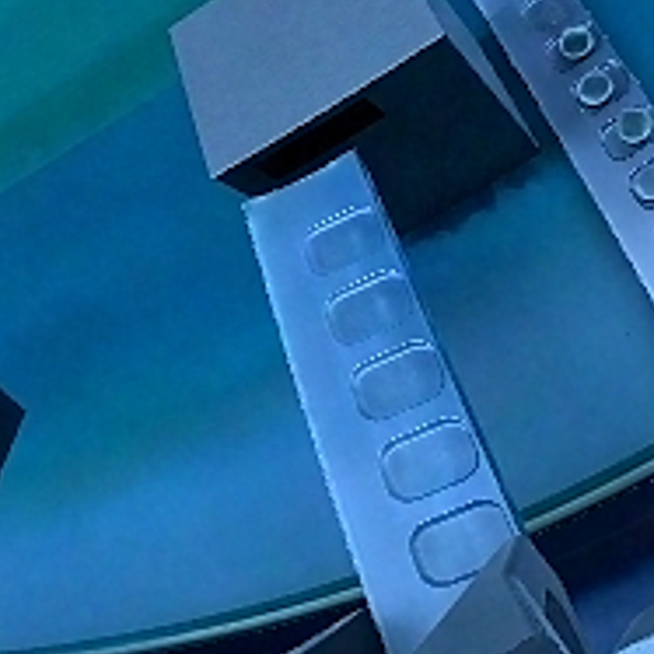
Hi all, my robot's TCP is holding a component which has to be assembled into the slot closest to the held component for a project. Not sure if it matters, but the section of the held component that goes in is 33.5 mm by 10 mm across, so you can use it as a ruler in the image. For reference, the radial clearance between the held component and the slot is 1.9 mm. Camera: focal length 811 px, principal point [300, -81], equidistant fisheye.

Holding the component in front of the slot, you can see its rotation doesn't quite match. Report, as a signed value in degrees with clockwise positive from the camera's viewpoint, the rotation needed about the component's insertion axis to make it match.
-10 degrees

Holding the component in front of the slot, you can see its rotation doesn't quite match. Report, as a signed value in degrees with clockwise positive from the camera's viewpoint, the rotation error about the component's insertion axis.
+10 degrees

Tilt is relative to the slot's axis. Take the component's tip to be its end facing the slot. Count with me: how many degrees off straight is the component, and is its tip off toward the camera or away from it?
8 degrees, away from the camera.

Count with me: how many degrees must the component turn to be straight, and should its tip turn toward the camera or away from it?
8 degrees, toward the camera.

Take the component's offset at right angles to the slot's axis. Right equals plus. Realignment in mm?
8.0 mm

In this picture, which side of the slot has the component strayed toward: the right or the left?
It has strayed toward the left.
